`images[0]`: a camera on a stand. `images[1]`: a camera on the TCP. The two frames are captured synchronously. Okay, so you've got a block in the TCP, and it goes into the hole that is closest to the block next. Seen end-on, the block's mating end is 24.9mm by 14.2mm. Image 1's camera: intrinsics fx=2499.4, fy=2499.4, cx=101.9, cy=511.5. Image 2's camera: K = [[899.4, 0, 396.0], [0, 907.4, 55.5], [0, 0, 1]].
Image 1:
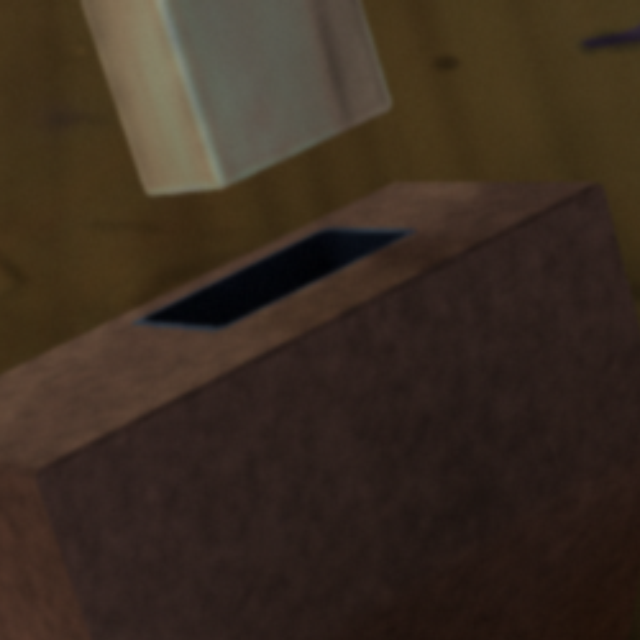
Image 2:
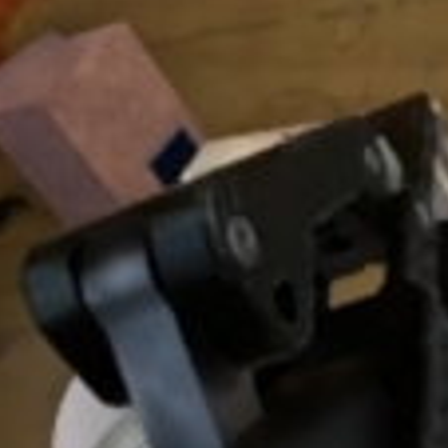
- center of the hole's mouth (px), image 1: (274, 276)
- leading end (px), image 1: (270, 153)
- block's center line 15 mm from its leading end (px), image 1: (227, 17)
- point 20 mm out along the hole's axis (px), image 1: (221, 103)
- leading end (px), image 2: (217, 192)
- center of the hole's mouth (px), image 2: (192, 181)
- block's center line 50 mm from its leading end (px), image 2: (364, 173)
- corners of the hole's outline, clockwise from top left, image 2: (182, 127), (231, 196), (202, 235), (149, 165)
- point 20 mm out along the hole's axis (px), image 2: (241, 176)
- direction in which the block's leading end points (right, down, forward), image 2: [-0.82, 0.18, 0.55]
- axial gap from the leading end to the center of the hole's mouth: 13.9 mm
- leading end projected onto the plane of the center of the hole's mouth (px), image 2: (184, 196)
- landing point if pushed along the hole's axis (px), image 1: (307, 275)
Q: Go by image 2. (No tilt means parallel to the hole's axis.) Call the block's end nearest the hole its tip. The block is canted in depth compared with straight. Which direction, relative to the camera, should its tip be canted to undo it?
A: Away from the camera
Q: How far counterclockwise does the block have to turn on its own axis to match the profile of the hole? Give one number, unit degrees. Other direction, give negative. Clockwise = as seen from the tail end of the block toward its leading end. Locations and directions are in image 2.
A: -3
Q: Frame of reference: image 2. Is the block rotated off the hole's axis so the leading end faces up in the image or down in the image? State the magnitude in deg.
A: down, 1°
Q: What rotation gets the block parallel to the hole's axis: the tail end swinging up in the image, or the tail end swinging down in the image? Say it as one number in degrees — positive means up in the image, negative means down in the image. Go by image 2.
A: -1
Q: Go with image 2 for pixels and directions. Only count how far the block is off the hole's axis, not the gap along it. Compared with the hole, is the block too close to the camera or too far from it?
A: Too close
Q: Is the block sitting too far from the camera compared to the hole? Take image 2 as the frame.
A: No
